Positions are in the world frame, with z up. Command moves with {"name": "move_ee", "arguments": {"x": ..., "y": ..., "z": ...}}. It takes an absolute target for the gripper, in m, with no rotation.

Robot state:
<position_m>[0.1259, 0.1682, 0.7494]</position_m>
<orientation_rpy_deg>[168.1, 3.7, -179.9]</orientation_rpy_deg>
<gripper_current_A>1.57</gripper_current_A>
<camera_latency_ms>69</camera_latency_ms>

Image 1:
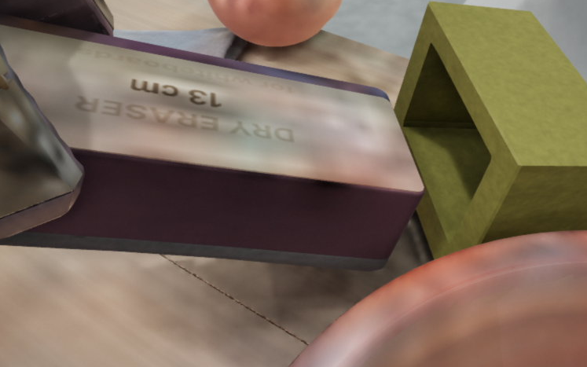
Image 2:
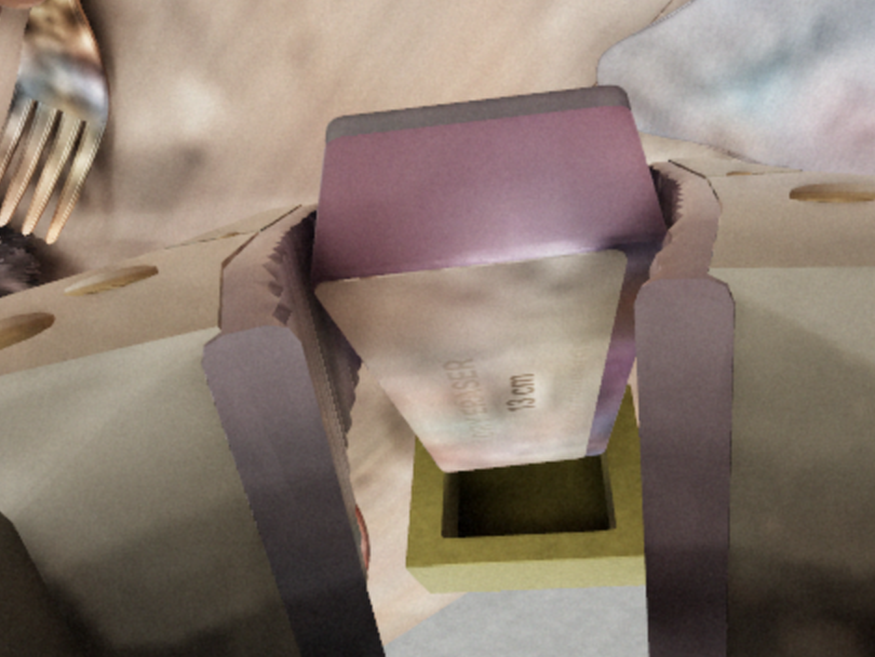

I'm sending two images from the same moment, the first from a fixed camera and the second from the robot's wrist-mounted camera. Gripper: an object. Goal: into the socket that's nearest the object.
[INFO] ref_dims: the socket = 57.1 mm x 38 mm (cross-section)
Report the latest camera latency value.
69 ms
